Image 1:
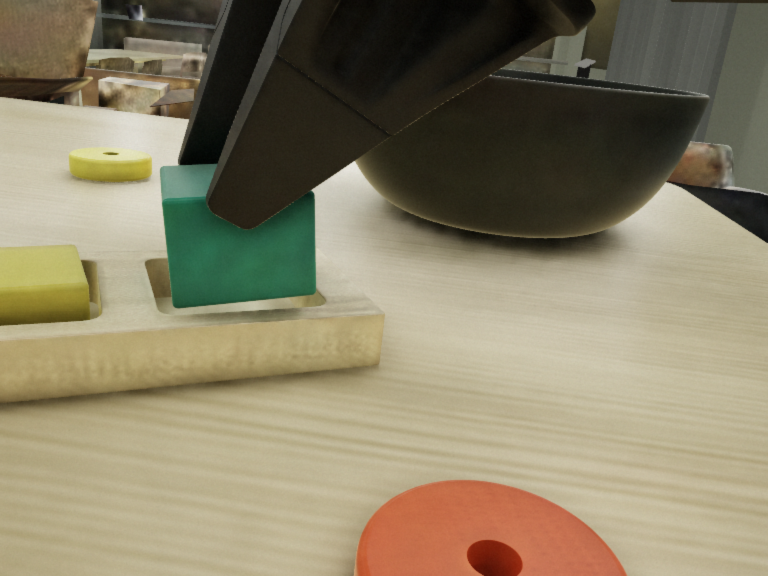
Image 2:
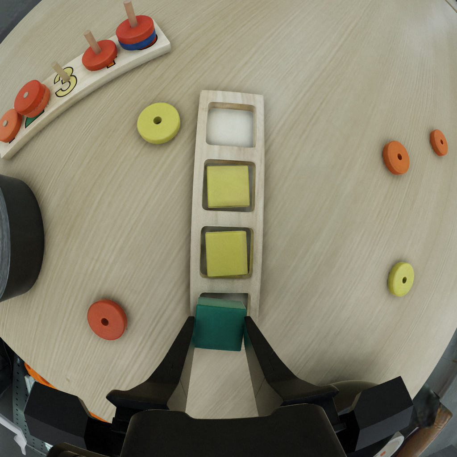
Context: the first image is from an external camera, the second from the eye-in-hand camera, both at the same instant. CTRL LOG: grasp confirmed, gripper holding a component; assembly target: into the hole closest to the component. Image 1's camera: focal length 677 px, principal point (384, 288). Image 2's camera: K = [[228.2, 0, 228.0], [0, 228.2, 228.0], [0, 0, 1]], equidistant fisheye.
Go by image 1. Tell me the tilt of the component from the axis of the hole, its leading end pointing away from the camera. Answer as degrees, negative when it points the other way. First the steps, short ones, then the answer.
Leading end at (238, 276)
10 mm back along its center line: (236, 237)
If it were straight, that would be at (239, 237)
The difference has a component of 0.3 px nearer to the camera
At about 1.19 px/mm, that's 0.3 / 1.19 = 0.3 mm
Its rear end leans asin(0.3 / 10) = 2° that way, so its leading end points further from the camera
=> +2
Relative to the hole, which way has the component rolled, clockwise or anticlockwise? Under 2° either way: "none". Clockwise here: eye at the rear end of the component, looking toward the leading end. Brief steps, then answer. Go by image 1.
Across its leading end, its midline runs from (170, 282) to (302, 271)
Matched to the hole, that would run from (171, 285) to (301, 269)
So it's rolled about 5° clockwise
=> clockwise
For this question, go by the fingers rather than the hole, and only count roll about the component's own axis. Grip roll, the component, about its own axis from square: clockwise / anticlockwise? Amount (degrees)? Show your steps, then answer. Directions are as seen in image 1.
Across its leading end, its midline runs from (170, 282) to (302, 271)
Square in the fingers, that would run from (171, 285) to (301, 268)
So it's rolled about 6° clockwise
=> 6° clockwise
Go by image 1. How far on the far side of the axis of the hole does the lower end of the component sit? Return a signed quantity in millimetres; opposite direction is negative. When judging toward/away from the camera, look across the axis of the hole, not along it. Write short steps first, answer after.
Image 1: leading end at (238, 276), hole at (232, 280)
Image 2: leading end at (217, 318), hole at (224, 316)
Let g be the gap along the axis, d the offset away from image 1's camera, and s the offset to the right in image 1
s ≈ 1.6 mm
In image 1 it looks 1.0 mm out along the axis: 0.94 g + 0.34 d = 1.0
In image 2 it looks -5.3 mm across the axis (right is positive): 0.92 d - 0.39 s = -5.3
Solving: g = 2.9 mm, d = -5.1 mm
=> -5.1
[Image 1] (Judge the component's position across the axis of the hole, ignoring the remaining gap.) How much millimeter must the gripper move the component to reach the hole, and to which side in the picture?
1.6 mm to the left
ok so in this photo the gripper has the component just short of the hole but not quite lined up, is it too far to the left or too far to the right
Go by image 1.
too far to the right
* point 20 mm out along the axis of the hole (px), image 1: (234, 203)
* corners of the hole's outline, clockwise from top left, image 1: (142, 258), (286, 254), (331, 305), (159, 315)
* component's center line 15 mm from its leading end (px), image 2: (218, 324)
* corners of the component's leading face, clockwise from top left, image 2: (198, 296), (242, 300), (236, 338), (194, 334)
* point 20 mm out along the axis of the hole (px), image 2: (226, 327)
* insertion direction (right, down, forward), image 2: [-0.09, -0.02, 1.00]
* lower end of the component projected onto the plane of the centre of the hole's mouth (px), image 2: (217, 316)
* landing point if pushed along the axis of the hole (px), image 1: (238, 287)
